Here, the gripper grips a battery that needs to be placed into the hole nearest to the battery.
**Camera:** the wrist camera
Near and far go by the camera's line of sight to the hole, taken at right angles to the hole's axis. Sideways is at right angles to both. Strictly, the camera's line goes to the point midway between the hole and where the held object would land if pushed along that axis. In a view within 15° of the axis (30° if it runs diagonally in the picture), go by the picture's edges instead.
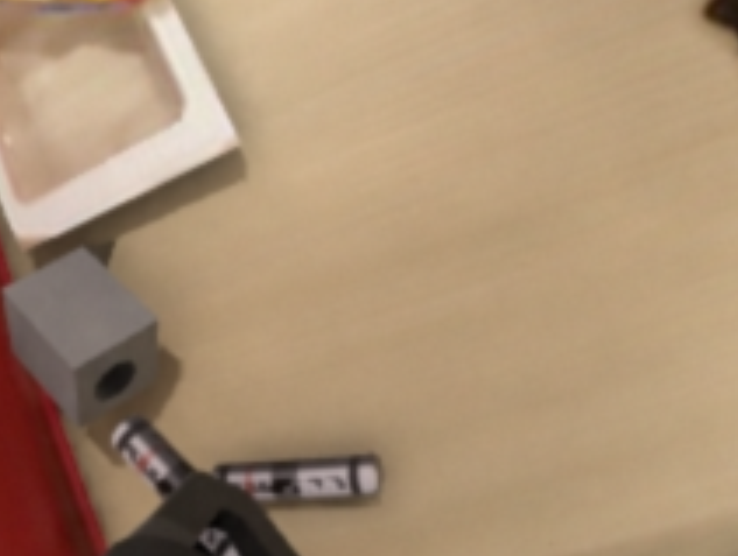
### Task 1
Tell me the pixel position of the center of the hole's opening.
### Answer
[115, 381]

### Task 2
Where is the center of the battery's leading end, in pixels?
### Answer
[124, 426]

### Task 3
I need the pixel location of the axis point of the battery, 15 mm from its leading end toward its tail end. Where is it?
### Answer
[164, 469]

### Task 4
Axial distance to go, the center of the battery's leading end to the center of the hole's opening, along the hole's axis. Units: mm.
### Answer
9.5 mm

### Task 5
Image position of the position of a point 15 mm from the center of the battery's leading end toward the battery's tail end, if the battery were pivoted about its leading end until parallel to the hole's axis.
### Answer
[164, 469]

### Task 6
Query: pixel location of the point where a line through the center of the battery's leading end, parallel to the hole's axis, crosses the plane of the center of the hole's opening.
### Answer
[101, 400]
